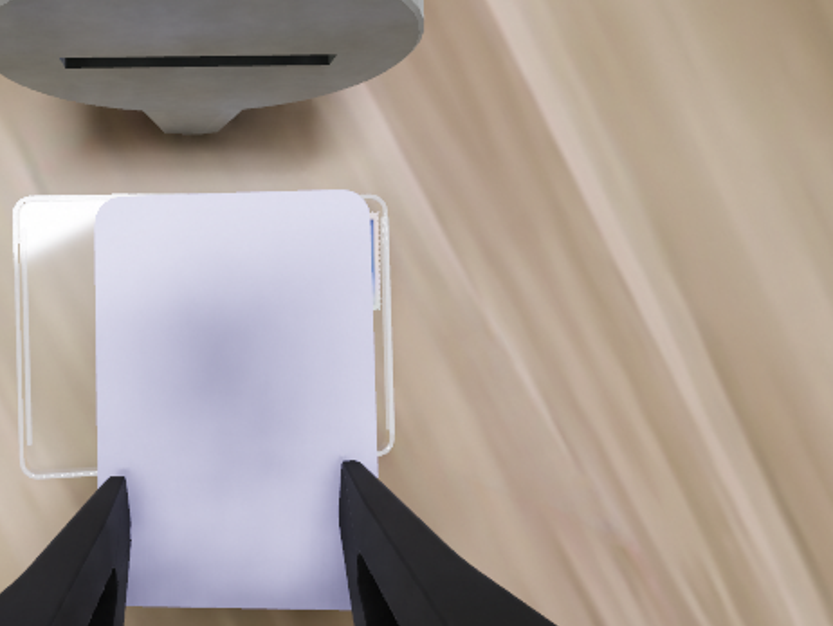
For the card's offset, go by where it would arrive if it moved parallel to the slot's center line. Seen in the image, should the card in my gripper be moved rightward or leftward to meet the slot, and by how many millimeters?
Leftward, 5.3 mm
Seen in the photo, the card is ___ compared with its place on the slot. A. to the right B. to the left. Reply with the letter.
A
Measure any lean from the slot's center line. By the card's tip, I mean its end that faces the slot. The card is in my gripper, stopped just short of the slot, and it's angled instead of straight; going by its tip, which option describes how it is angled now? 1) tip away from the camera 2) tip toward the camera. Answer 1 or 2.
1
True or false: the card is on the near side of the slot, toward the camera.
True
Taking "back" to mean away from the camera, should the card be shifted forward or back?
back
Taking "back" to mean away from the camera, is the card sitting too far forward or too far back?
too far forward
